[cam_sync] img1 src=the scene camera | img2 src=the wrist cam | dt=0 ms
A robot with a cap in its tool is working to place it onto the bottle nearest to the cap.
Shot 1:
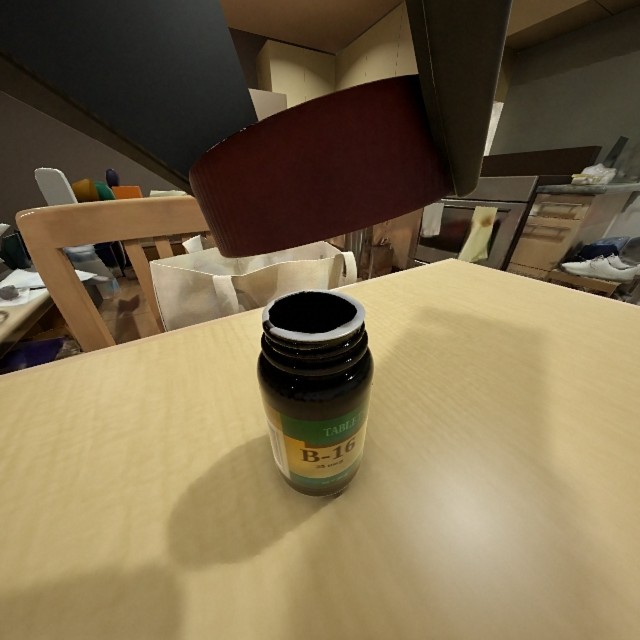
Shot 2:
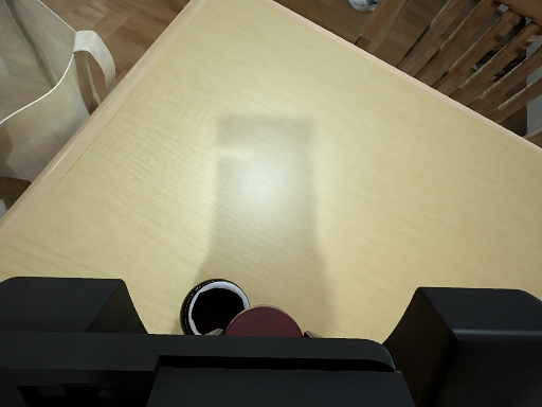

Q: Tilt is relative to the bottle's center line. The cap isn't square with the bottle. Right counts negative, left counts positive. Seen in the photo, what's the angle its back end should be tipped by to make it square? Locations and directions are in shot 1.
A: -14°

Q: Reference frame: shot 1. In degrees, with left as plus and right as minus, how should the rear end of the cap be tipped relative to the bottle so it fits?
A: -14°

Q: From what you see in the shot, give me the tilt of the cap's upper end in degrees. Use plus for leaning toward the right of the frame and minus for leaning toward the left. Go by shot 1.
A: -14°

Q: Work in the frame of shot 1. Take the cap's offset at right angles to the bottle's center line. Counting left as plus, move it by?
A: 4 mm

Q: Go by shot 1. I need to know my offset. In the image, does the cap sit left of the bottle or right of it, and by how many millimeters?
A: Right of it, 4 mm

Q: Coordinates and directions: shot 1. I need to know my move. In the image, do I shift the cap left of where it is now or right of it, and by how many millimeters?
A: Left of it, 4 mm

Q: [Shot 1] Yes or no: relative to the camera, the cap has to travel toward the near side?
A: No

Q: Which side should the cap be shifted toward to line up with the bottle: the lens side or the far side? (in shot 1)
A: the far side

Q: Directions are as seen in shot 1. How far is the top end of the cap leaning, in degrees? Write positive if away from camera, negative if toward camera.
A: +2°
